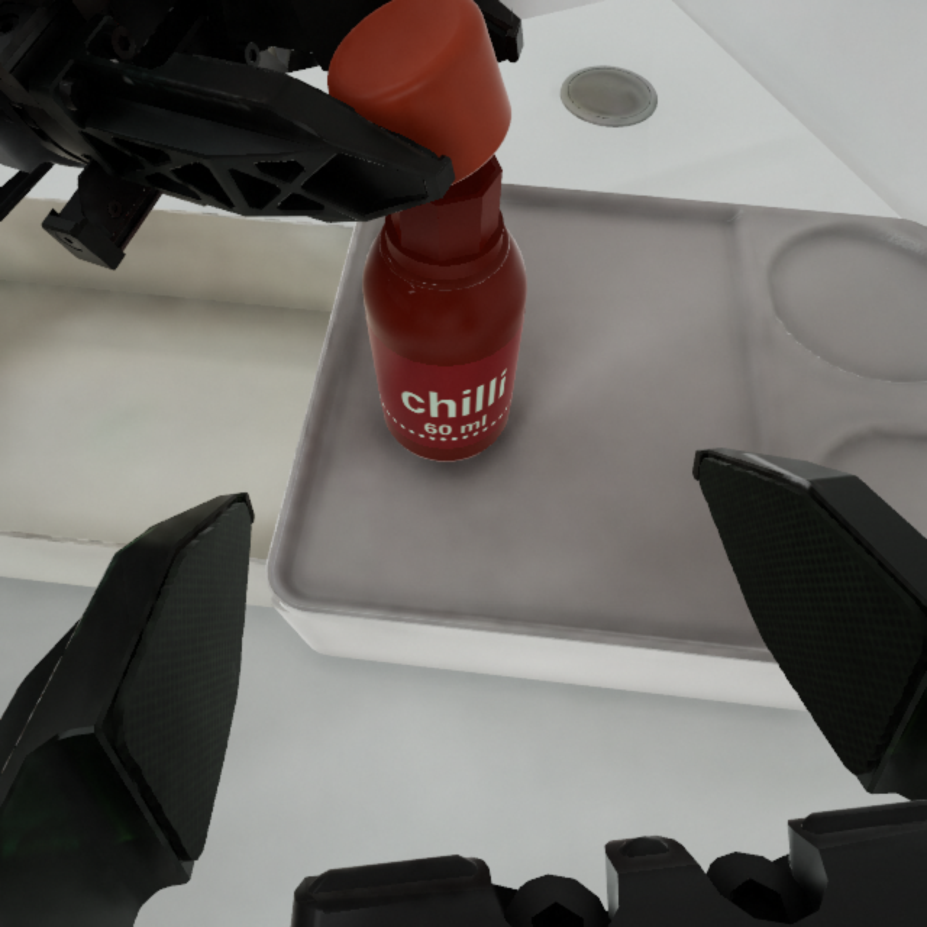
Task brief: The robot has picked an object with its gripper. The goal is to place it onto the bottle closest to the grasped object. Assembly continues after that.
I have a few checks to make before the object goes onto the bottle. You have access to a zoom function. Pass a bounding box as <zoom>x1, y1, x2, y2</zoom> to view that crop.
<zoom>270, 0, 570, 300</zoom>
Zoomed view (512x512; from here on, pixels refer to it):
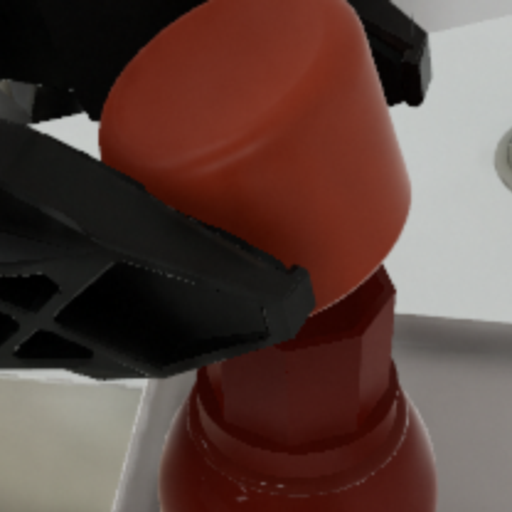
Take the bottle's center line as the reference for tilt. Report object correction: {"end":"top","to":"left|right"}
{"end":"top","to":"right"}
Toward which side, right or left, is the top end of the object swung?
left
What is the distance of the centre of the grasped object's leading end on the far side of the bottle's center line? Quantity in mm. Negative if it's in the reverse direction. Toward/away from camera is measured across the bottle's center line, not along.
-1.5
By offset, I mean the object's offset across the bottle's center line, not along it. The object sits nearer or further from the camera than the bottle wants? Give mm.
Nearer, 1.5 mm.
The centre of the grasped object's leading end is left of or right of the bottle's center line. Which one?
left
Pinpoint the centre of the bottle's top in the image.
(297, 283)
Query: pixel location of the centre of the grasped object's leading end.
(289, 234)
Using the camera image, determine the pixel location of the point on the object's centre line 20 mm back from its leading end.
(218, 70)
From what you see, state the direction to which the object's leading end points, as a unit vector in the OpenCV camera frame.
[0.34, 0.41, 0.85]
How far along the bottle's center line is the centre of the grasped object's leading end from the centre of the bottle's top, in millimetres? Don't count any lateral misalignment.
7.7 mm
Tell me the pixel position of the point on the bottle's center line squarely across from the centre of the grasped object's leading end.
(297, 226)
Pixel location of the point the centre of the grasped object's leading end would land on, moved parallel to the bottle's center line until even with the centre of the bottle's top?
(290, 291)
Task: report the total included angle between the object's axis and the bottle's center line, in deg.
21 degrees
